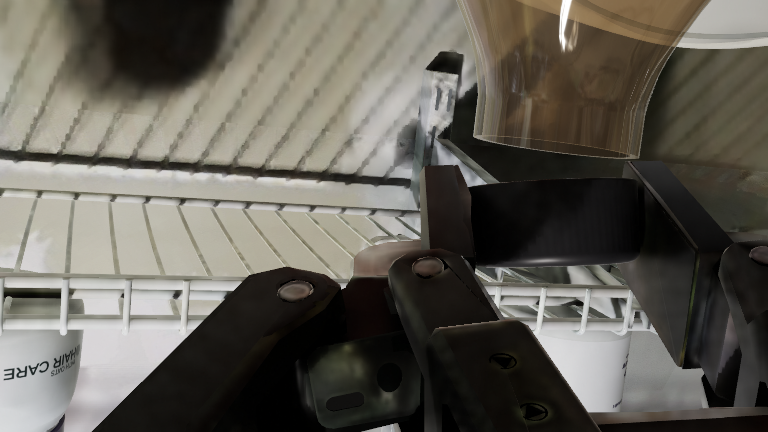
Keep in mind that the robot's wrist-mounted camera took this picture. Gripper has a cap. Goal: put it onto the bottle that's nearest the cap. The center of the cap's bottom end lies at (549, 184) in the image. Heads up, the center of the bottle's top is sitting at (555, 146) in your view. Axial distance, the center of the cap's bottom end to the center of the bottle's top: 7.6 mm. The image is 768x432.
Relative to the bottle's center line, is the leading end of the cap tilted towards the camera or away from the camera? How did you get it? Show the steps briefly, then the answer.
Leading end at (549, 184)
10 mm back along its center line: (551, 241)
If it were straight, that would be at (540, 239)
The difference has a component of 1.6 px towards the camera
At about 0.97 px/mm, that's 1.6 / 0.97 = 1.6 mm
Its back end leans asin(1.6 / 10) = 9° that way, so its leading end points away from the camera
=> Away

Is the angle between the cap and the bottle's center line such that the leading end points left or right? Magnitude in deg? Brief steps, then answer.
Leading end at (549, 184)
10 mm back along its center line: (551, 241)
If it were straight, that would be at (540, 239)
The difference has a component of 10.8 px right
At about 5.76 px/mm, that's 10.8 / 5.76 = 1.9 mm
Its back end leans asin(1.9 / 10) = 11° that way, so its leading end points left
=> Left, 11°

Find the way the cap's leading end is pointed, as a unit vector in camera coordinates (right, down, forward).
[-0.04, -1.00, 0.03]

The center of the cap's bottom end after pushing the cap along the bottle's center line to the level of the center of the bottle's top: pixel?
(555, 141)
